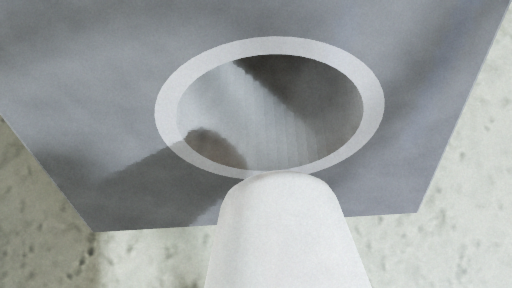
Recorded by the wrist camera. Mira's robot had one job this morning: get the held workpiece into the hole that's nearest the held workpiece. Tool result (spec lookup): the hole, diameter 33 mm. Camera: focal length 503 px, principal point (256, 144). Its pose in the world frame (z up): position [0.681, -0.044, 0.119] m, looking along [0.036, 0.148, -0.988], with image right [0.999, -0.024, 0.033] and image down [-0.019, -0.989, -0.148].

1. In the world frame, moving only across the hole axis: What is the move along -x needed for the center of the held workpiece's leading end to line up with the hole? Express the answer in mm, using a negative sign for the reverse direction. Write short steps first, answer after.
Move right ≈ -0.5 mm, along [1.00, 0.04, 0.08]
Move to the far side ≈ 0.4 mm, along [0.08, -0.44, -0.89]
x: -0.5 × 1.0 + 0.4 × 0.08 = -0.5 mm
So: 0.5

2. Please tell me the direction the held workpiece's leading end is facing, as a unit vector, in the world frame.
[-0.02, 0.90, -0.43]

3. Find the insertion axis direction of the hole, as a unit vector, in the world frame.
[0.00, 0.90, -0.44]

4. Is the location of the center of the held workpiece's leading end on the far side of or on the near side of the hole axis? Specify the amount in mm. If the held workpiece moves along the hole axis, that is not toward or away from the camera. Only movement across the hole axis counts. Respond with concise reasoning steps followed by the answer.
Leading end at (277, 190), hole at (269, 121)
Gap along the axis ≈ 14.3 mm
Pushed straight in, it lands at (272, 119)
Its miss has a component of 1.5 px to the near side
Scale that way ≈ 3.45 px/mm
Offset = 1.5 / 3.45 = 0.4 mm
So: 0.4 mm to the near side

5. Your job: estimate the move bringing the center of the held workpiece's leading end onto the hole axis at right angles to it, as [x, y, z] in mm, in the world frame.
[-0.5, -0.2, -0.4]

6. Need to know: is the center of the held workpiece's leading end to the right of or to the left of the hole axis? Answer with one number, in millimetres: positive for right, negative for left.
0.5

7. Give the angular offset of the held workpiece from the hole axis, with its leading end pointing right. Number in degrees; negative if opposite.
-1

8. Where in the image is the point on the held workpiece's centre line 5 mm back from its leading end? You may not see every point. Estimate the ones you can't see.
(279, 219)

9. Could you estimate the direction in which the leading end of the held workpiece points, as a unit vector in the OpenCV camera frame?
[-0.05, -0.83, 0.55]

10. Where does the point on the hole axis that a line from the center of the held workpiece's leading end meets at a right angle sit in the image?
(274, 192)

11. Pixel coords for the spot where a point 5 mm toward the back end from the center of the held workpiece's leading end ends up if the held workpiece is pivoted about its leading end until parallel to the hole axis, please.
(279, 218)
